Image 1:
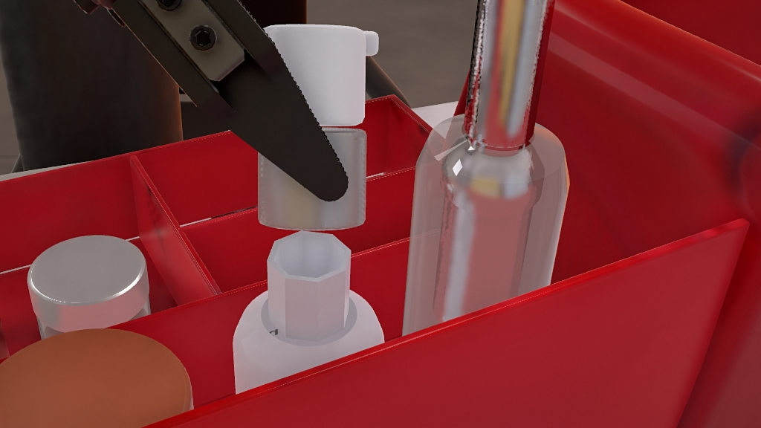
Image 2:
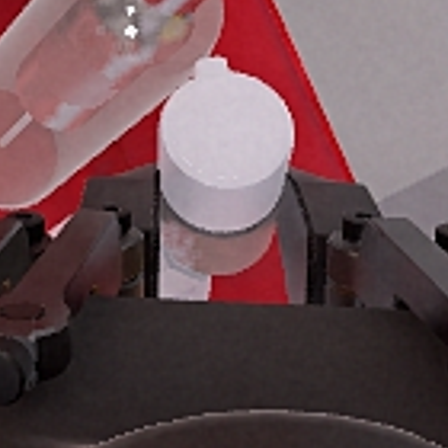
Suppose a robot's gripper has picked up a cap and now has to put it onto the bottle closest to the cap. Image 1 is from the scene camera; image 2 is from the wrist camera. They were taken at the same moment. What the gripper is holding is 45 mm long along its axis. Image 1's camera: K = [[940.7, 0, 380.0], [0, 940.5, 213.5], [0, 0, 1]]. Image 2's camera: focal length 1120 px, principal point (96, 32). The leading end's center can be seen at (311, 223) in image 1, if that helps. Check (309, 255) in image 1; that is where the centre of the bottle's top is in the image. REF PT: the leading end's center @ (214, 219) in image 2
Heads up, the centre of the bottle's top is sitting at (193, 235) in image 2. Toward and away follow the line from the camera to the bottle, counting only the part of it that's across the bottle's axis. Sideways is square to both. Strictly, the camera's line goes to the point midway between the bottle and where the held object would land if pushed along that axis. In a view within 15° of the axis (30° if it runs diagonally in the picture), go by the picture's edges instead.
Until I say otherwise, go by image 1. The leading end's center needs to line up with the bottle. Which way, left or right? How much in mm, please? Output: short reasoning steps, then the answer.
Leading end at (311, 223), bottle at (309, 255)
Gap along the axis ≈ 9.3 mm
Pushed straight on, it lands at (311, 254)
Its miss has a component of 2.3 px right
Scale that way ≈ 4.2 px/mm
Offset = 2.3 / 4.2 = 0.5 mm
=> 0.5 mm left

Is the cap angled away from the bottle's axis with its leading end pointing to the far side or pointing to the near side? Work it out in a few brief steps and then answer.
If it were straight, the cap would be seen about 54° from end-on
It's seen about 82° from end-on
Its back end leans 82 - 54 = 28° to the far side, so its leading end points to the near side
=> near side
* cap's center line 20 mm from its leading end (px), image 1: (312, 137)
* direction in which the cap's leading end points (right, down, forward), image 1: [-0.02, 0.99, 0.13]
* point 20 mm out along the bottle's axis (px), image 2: (243, 206)
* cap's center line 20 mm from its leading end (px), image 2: (219, 182)
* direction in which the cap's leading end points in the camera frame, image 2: [0.04, 0.51, 0.86]
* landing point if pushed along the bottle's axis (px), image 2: (192, 232)

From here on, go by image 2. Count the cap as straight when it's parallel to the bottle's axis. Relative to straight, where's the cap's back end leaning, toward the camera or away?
It's leaning toward the camera.

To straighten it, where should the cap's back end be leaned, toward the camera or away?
It should be leaned away from the camera.

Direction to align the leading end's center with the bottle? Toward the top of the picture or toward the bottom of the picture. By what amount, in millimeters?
0.6 mm down

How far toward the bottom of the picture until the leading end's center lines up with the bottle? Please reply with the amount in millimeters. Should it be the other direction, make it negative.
0.6
